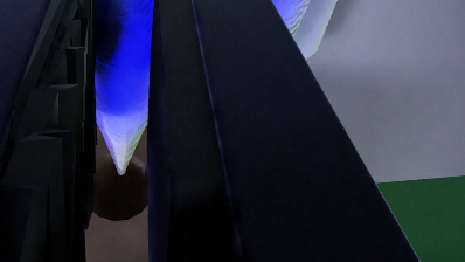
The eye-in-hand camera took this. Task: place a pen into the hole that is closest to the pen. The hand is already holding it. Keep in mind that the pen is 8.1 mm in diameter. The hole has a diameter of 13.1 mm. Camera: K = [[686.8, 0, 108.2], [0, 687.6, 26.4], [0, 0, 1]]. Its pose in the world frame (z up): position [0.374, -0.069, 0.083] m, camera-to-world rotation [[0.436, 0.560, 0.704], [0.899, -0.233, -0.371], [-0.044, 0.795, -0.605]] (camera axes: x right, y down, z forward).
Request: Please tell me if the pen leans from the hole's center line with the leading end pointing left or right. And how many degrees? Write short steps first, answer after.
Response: Leading end at (121, 171)
30 mm back along its center line: (122, 73)
If it were straight, that would be at (118, 73)
The difference has a component of 3.7 px right
At about 7.47 px/mm, that's 3.7 / 7.47 = 0.5 mm
Its tail end leans asin(0.5 / 30) = 1° that way, so its leading end points left
=> Left, 1°

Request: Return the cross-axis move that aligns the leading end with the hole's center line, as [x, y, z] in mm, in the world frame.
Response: [-0.4, -0.9, -1.7]

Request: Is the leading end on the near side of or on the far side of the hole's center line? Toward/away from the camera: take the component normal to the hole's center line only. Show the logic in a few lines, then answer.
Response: Leading end at (121, 171), hole at (117, 185)
Gap along the axis ≈ 9.3 mm
Pushed straight in, it lands at (122, 194)
Its miss has a component of 9.2 px to the near side
Scale that way ≈ 5.21 px/mm
Offset = 9.2 / 5.21 = 1.8 mm
=> Near side

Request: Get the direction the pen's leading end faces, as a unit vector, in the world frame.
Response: [0.90, -0.43, 0.00]

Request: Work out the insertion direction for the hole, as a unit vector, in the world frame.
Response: [0.91, -0.41, 0.00]

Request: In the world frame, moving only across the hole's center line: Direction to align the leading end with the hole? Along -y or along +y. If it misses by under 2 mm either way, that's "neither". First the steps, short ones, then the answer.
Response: Move right ≈ -0.8 mm, along [0.41, 0.91, -0.06]
Move to the far side ≈ 1.8 mm, along [-0.03, -0.06, -1.00]
y: -0.8 × 0.91 + 1.8 × -0.06 = -0.8 mm
=> neither

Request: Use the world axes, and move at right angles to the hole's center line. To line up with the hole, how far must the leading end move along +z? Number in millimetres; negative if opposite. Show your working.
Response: Move right ≈ -0.8 mm, along [0.41, 0.91, -0.06]
Move to the far side ≈ 1.8 mm, along [-0.03, -0.06, -1.00]
z: -0.8 × -0.06 + 1.8 × -1.0 = -1.8 mm
=> -1.8
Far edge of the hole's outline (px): (116, 151)
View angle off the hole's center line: 24°
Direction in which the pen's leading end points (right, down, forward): [0.01, 0.60, 0.80]
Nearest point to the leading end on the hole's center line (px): (116, 162)
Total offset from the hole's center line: 1.9 mm
